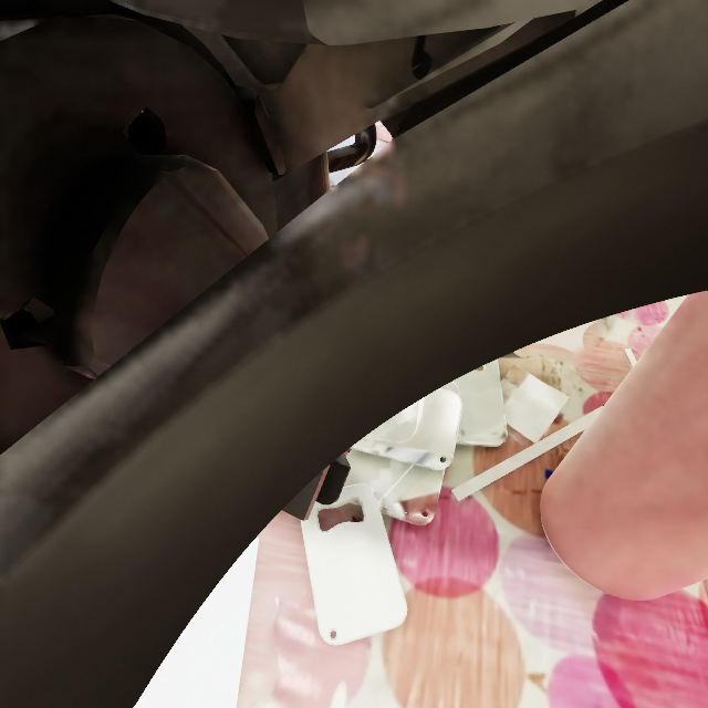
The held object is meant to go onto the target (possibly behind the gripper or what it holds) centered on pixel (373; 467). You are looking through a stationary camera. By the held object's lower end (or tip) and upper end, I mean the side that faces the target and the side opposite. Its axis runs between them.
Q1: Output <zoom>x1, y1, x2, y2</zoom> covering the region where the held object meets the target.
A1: <zoom>240, 280, 510, 550</zoom>
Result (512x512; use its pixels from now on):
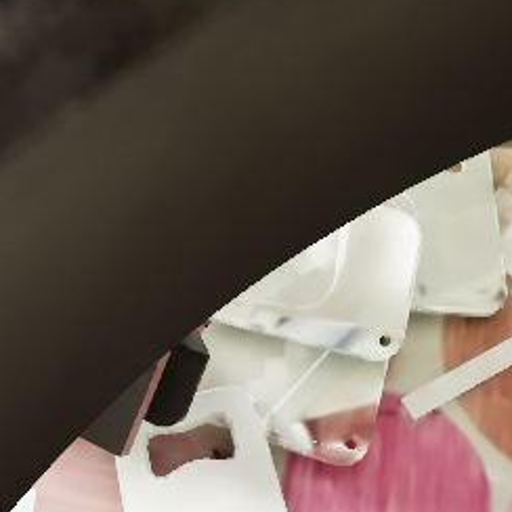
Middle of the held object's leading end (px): x=286, y=262
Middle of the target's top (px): x=253, y=356
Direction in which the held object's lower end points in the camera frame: [0.23, 0.24, 0.94]
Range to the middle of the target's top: 27.2 cm
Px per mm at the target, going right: 3.1
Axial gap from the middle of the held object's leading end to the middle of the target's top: 14 mm
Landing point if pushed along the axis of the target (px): x=285, y=282

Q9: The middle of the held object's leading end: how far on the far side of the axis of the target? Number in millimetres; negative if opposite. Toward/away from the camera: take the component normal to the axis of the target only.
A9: 28

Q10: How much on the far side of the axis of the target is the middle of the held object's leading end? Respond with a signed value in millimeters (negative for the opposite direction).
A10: 28

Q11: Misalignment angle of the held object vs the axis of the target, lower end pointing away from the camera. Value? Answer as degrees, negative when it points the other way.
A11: 26

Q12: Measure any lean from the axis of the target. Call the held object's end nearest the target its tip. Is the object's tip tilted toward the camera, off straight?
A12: No.

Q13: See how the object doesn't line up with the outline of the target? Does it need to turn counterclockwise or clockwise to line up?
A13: clockwise

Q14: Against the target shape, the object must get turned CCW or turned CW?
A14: CW

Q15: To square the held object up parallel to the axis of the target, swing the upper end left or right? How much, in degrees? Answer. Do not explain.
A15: Right, 10°

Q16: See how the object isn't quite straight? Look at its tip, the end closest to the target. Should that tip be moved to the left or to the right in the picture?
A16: Left
